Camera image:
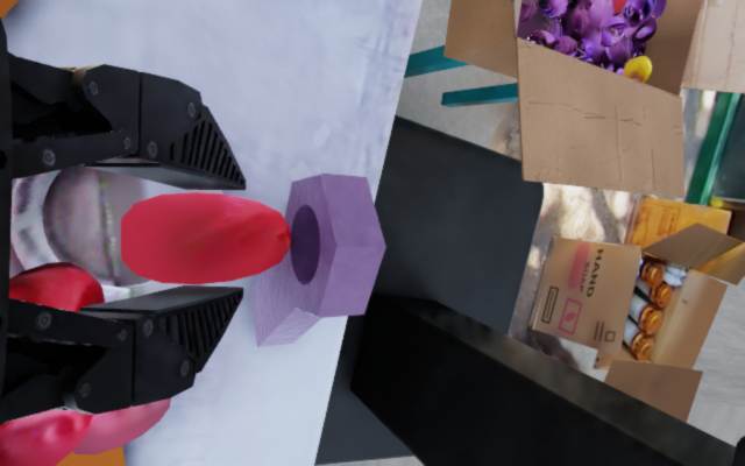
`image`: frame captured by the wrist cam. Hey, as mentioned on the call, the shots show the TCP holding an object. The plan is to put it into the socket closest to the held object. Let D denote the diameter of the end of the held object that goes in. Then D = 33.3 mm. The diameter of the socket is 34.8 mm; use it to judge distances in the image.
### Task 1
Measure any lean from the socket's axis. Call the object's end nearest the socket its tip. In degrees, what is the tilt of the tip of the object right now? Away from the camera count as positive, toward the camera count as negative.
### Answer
-6°

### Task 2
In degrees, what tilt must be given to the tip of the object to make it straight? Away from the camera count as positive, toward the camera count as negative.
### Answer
+6°

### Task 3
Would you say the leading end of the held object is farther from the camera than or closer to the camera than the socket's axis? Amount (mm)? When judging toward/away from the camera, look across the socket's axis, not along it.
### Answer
Farther, 14.5 mm

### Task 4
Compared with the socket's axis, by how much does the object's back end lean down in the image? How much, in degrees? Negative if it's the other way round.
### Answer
1
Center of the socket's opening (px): (304, 244)
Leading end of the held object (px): (289, 237)
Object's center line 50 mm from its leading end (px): (169, 238)
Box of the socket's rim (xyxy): [290, 204, 319, 285]
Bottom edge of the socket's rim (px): (303, 285)
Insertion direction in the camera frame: [0.87, 0.02, 0.50]
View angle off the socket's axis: 69°
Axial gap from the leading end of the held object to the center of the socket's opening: 1.6 mm
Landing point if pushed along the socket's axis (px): (292, 237)
